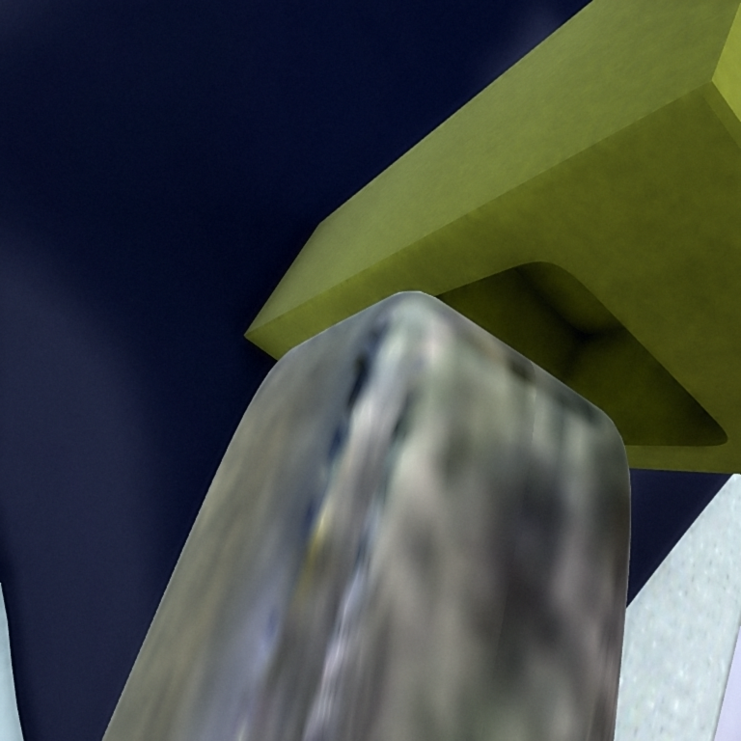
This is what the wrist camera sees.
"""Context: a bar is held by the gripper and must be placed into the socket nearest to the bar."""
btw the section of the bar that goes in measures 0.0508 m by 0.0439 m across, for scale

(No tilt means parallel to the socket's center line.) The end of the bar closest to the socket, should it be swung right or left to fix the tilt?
It should be swung right.

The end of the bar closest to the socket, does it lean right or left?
It leans left.

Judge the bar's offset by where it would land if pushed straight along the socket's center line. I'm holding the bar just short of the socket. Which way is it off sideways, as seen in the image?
Left.

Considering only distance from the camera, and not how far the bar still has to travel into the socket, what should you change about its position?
Move it farther from the camera

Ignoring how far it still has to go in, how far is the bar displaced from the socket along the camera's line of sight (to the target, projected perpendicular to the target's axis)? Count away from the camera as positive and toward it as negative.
-17.3 mm
